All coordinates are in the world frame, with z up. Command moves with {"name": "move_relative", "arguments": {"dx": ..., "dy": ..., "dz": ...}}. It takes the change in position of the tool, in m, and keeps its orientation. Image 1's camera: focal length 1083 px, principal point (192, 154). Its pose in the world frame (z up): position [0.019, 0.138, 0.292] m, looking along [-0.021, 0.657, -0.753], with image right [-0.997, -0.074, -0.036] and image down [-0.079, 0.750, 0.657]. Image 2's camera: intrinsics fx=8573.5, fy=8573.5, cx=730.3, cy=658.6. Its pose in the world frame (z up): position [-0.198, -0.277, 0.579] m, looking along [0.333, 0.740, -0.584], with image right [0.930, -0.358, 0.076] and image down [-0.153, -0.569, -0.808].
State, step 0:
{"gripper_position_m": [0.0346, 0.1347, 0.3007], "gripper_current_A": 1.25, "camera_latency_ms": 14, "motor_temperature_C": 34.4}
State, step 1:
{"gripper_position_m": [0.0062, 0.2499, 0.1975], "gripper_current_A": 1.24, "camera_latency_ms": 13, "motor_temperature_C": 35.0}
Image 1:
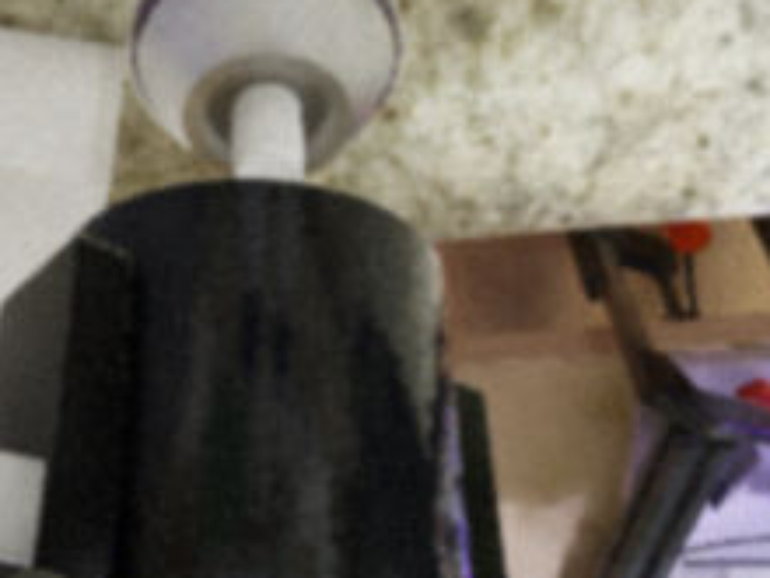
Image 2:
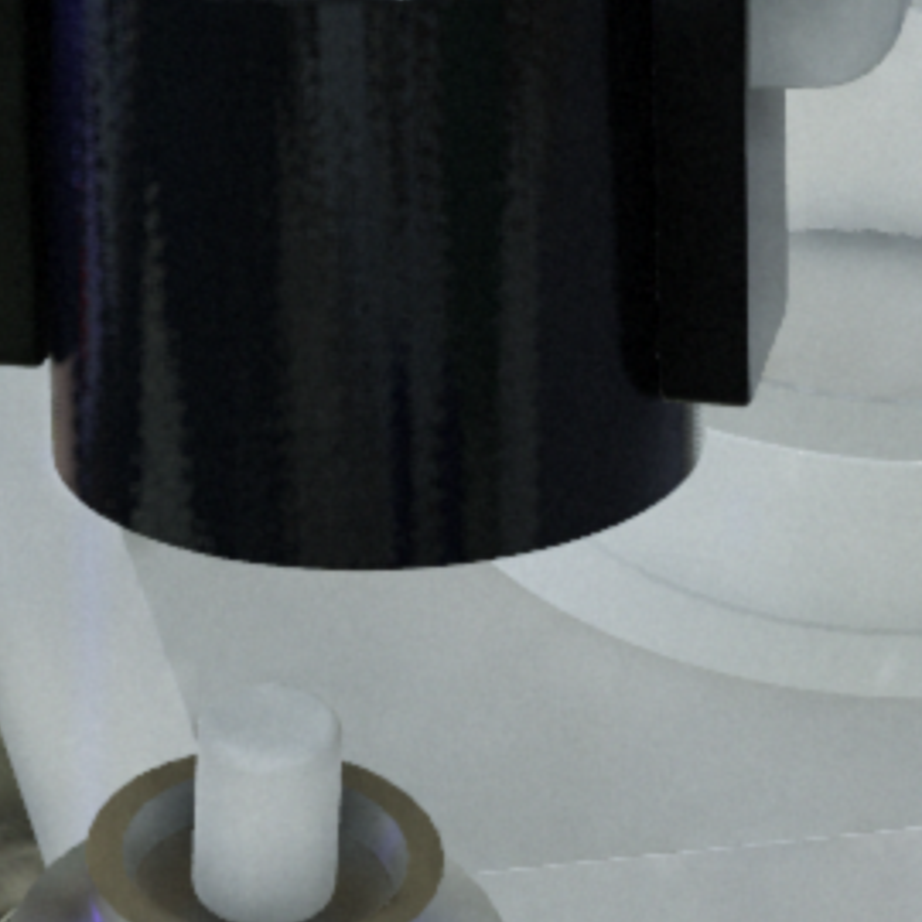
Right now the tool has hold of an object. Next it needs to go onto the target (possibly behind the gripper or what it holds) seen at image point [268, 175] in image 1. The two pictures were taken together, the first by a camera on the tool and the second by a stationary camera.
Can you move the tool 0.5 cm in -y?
{"name": "move_relative", "arguments": {"dx": 0.0000, "dy": -0.0050, "dz": 0.0000}}
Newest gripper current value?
1.24 A
